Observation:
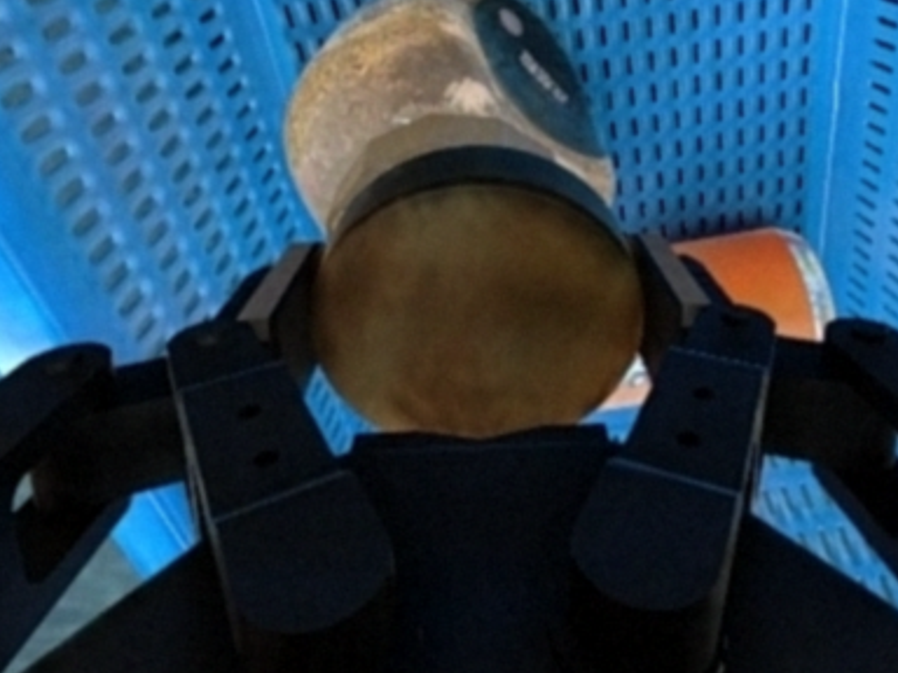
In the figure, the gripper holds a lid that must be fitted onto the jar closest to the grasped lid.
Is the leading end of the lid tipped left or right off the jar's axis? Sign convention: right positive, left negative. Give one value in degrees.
0.8

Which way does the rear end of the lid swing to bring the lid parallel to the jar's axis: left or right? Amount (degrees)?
0.8° right

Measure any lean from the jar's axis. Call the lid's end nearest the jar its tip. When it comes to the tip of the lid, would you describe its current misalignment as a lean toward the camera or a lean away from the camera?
Away

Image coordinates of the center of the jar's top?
(455, 255)

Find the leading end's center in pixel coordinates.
(478, 280)

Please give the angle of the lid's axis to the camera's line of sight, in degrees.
34.6

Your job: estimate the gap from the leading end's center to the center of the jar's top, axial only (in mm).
7.6

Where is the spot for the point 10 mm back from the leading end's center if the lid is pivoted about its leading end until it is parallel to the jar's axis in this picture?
(479, 311)

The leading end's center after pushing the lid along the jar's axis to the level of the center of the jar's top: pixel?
(478, 258)

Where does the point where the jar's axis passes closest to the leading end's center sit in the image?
(455, 277)

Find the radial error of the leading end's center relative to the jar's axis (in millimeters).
5.2
